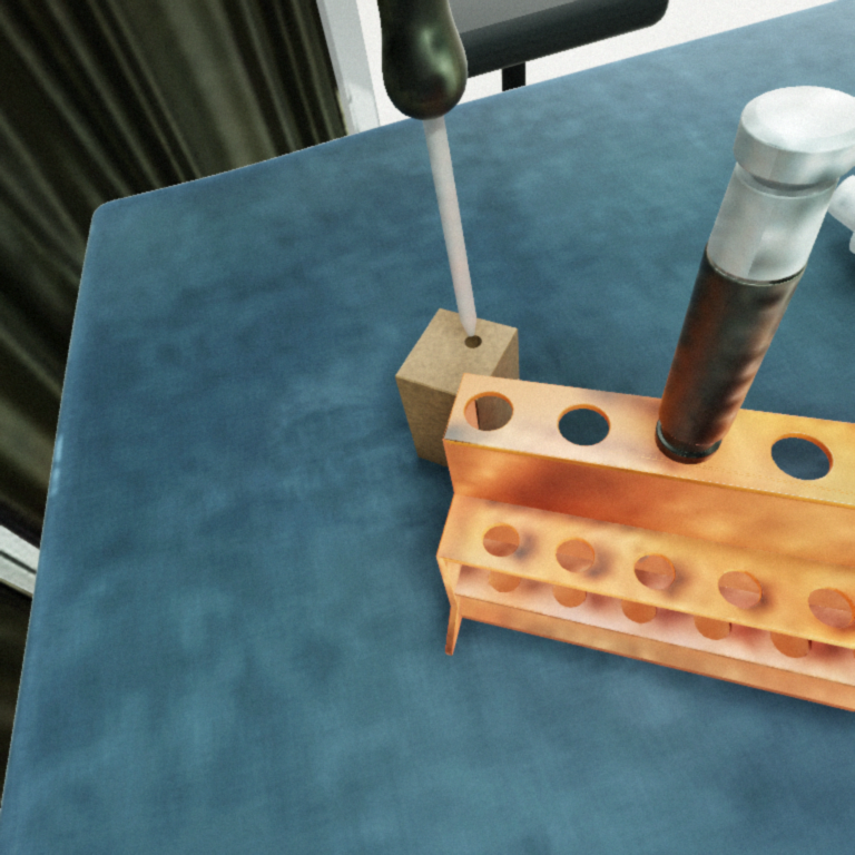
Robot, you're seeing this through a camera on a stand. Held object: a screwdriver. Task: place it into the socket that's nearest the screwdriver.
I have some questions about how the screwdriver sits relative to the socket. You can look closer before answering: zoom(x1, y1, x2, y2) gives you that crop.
zoom(400, 260, 520, 380)
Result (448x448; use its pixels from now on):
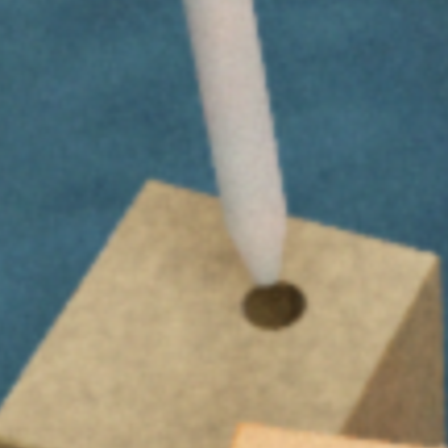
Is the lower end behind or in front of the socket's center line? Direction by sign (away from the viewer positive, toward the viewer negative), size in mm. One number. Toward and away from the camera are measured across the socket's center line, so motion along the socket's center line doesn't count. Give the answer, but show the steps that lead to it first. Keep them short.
Lower end at (265, 276), socket at (273, 305)
Gap along the axis ≈ 4.0 mm
Pushed straight in, it lands at (269, 305)
Its miss has a component of 0.6 px away from the viewer
Scale that way ≈ 7.65 px/mm
Offset = 0.6 / 7.65 = 0.1 mm
Answer: 0.1
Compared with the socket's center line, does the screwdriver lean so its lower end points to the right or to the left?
right
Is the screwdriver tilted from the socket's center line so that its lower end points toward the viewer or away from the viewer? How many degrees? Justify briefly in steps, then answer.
If it were straight, the screwdriver would be seen about 44° from end-on
It's seen about 49° from end-on
Its top leans 49 - 44 = 5° away from the viewer, so its lower end points toward the viewer
Answer: toward, 5 degrees
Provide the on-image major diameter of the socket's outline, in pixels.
65 px
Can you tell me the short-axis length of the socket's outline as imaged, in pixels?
48 px
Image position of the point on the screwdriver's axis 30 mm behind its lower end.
(219, 13)
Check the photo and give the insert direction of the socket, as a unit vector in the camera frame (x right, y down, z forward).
[0.14, 0.57, 0.81]
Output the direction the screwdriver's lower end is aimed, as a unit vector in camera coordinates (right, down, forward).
[0.19, 0.63, 0.75]
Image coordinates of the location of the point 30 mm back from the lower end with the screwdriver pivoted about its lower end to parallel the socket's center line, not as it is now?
(237, 31)
